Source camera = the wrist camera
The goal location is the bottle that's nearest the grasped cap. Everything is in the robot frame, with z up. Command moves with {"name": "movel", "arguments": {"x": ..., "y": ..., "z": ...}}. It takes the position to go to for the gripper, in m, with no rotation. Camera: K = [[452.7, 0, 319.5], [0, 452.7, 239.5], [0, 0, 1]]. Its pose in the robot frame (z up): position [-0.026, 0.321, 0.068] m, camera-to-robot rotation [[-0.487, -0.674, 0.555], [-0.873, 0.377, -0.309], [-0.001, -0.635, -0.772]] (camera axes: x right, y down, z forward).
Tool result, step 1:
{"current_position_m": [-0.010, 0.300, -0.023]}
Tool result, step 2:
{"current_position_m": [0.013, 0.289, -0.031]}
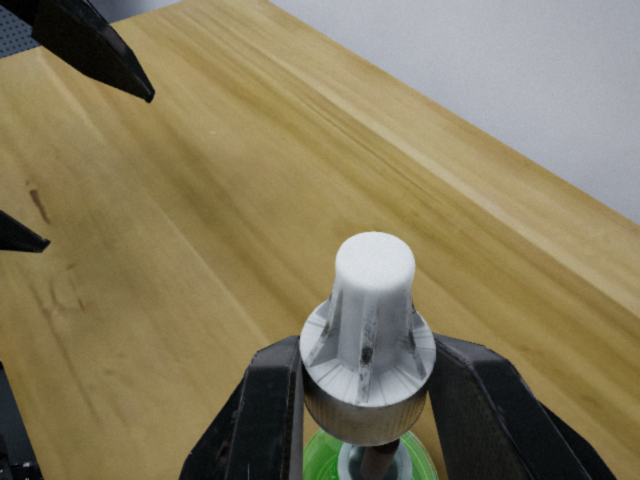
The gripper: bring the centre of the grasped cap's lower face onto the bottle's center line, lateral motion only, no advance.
{"name": "movel", "arguments": {"x": 0.002, "y": 0.290, "z": -0.031}}
